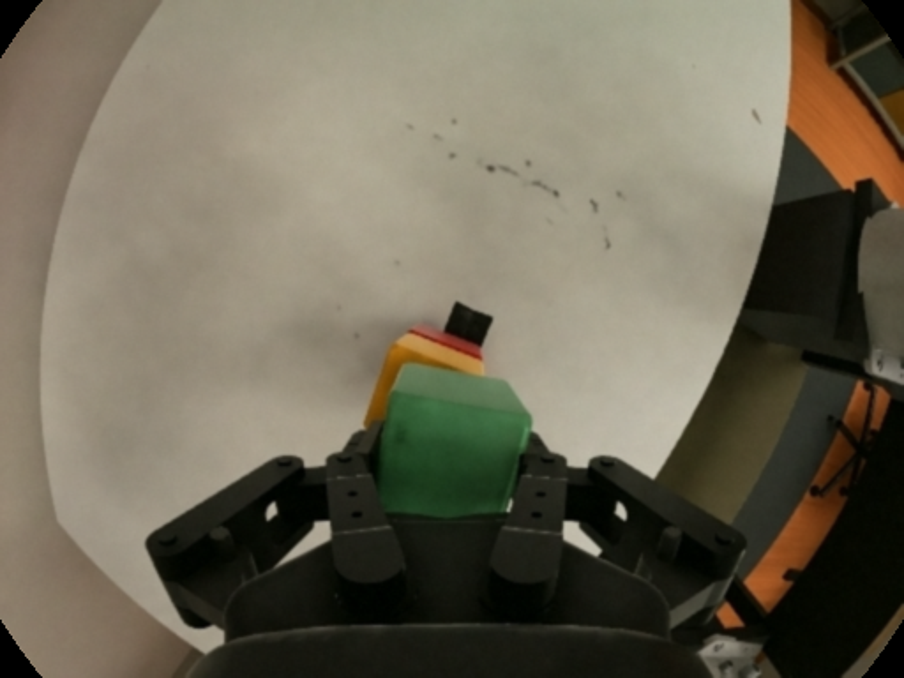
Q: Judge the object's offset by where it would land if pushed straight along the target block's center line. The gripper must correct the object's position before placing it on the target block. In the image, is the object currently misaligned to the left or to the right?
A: To the right
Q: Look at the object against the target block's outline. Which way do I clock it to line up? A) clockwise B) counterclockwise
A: A
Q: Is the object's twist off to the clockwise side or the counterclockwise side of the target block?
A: counterclockwise
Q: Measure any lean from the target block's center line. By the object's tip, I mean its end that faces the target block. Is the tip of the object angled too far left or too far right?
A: Too far left
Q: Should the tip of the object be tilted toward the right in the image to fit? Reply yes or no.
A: yes
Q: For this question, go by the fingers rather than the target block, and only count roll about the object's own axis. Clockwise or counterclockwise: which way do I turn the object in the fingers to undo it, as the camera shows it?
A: counterclockwise
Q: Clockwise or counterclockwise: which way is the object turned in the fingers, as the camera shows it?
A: clockwise
